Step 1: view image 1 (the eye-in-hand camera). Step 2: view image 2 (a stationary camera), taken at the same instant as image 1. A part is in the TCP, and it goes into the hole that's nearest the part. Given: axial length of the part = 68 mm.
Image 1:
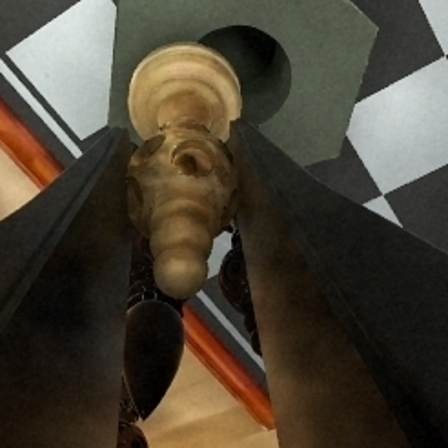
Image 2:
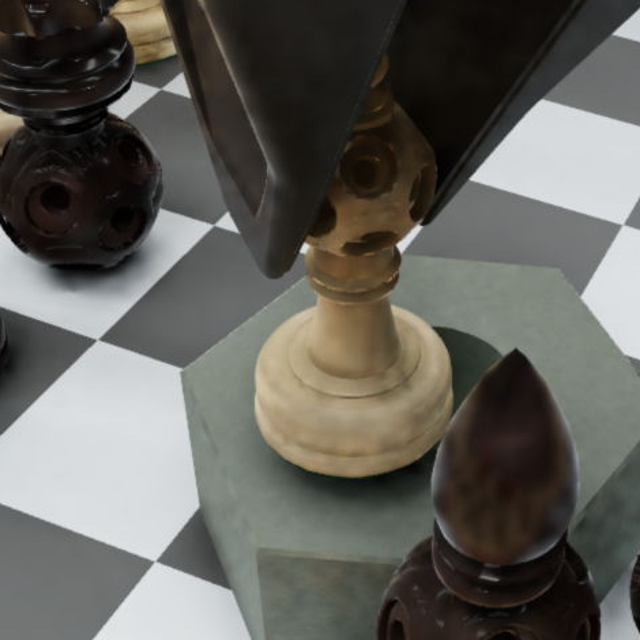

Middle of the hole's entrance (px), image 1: x=236, y=80
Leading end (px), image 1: x=186, y=93
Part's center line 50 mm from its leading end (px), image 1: x=180, y=215
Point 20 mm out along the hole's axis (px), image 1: x=241, y=114
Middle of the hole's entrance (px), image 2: x=426, y=390
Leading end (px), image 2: x=356, y=408
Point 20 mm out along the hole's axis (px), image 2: x=428, y=292
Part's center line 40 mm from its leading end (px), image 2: x=351, y=188
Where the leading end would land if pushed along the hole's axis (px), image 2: x=356, y=430
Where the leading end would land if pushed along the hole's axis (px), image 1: x=186, y=85

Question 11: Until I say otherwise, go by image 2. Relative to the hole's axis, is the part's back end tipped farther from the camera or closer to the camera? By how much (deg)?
0°

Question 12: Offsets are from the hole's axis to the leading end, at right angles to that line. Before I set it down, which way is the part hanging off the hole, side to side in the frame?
Left

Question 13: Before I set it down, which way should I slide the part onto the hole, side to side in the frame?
Right

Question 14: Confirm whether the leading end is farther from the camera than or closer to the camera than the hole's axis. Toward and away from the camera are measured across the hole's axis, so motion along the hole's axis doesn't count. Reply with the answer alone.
Closer

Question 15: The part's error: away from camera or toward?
Toward the camera.

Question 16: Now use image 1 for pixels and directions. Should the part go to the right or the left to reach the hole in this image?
The right

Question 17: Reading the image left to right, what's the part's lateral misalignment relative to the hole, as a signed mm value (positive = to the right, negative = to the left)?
-13.2 mm

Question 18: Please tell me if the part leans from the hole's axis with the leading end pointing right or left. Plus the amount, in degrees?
Left, 1°
